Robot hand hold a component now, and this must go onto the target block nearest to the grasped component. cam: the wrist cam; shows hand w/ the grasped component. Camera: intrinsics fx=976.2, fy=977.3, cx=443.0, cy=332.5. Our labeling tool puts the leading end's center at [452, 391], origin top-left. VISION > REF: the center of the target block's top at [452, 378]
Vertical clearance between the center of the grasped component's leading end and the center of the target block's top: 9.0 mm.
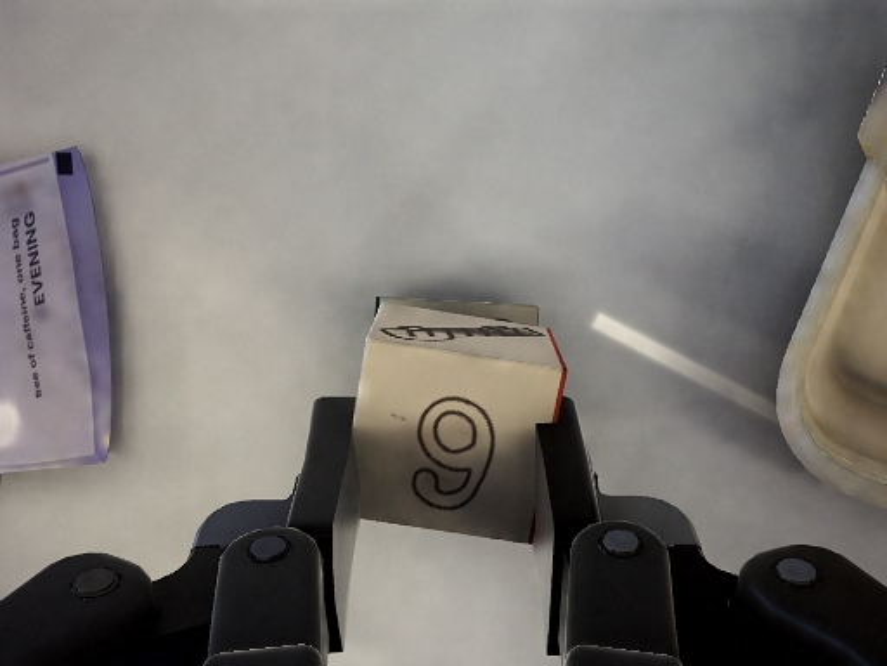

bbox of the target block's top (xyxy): [365, 295, 540, 462]
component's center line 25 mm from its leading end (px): [453, 434]
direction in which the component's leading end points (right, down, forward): [0.00, -0.21, 0.98]

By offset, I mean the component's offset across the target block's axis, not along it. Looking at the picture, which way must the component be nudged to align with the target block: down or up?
Up

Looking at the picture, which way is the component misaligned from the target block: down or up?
Down

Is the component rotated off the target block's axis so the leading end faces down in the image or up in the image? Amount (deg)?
up, 11.2°

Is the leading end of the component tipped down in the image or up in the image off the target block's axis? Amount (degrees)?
up, 11.2°

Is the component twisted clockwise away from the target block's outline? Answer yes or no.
Yes

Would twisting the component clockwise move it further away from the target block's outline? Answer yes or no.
Yes

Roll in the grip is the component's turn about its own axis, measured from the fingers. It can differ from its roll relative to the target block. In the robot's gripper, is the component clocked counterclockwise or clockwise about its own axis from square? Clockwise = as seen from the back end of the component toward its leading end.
clockwise
